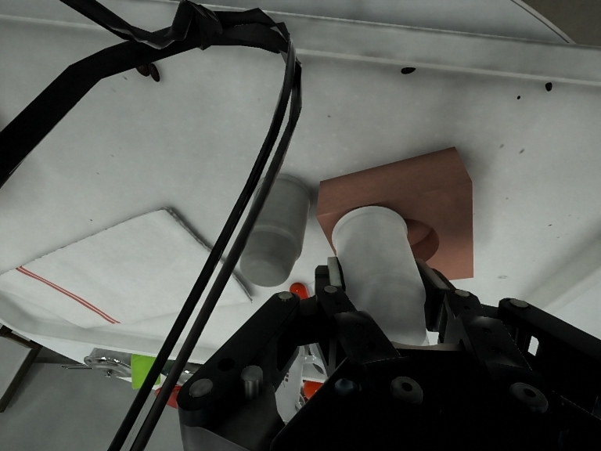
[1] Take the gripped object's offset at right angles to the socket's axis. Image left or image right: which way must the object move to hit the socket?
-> Image right

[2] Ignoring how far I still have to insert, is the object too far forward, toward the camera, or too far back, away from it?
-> It's too far forward.

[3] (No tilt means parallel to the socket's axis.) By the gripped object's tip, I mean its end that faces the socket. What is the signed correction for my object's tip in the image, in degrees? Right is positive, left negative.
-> 6°

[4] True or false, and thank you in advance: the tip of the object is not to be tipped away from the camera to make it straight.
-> True

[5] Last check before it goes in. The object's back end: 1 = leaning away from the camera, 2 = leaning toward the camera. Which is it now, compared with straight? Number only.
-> 2
